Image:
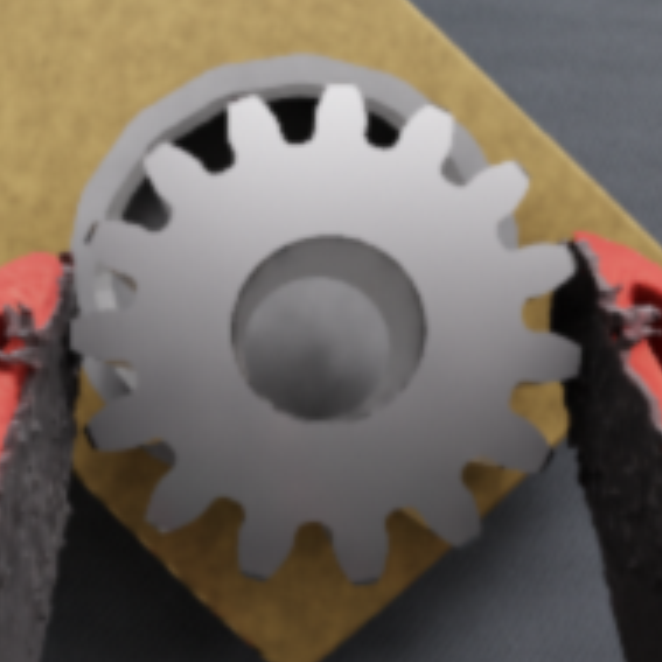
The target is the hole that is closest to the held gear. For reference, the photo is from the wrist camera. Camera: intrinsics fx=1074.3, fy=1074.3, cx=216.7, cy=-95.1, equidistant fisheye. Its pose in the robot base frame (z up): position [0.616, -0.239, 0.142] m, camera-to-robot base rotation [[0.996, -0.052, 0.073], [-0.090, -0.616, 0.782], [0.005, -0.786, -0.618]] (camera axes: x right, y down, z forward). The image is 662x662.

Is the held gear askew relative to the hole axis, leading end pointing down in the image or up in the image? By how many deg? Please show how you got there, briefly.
Leading end at [316, 348]
20 mm back along its center line: [325, 334]
If it were straight, that would be at [320, 373]
The difference has a component of 38.8 px up in the image
At about 11.45 px/mm, that's 38.8 / 11.45 = 3.4 mm
Its tail end leans asin(3.4 / 20) = 10° that way, so its leading end points down in the image
Answer: 10° down
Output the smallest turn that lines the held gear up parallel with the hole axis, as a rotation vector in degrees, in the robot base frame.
[10, -2, 0]
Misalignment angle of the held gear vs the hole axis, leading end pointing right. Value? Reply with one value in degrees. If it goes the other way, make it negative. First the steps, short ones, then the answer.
Leading end at [316, 348]
20 mm back along its center line: [325, 334]
If it were straight, that would be at [320, 373]
The difference has a component of 5.0 px right
At about 11.85 px/mm, that's 5.0 / 11.85 = 0.4 mm
Its tail end leans asin(0.4 / 20) = 1° that way, so its leading end points left
Answer: -1
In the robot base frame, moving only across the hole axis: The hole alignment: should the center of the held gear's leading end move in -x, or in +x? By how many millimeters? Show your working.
Move right ≈ -2.3 mm, along [0.99, -0.13, 0.06]
Move down in the image ≈ -6.8 mm, along [-0.07, -0.82, -0.57]
x: -2.3 × 0.99 + -6.8 × -0.07 = -1.8 mm
Answer: 1.8 mm -x
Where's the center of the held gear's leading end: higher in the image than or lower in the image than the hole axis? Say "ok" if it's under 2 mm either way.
lower
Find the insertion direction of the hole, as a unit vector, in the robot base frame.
[0.13, 0.56, -0.82]
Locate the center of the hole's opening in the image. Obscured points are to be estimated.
[293, 280]
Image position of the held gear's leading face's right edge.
[519, 340]
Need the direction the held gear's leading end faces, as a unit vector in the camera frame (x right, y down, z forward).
[0.05, 0.45, 0.89]
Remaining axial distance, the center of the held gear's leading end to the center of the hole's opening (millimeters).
Can't tell exactly from nearly end-on: probably 2 to 15 mm. A look from the side would settle it.
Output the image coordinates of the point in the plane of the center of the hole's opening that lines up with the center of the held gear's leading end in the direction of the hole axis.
[315, 340]
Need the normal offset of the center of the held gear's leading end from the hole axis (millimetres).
7.2
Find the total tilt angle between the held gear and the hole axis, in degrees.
10
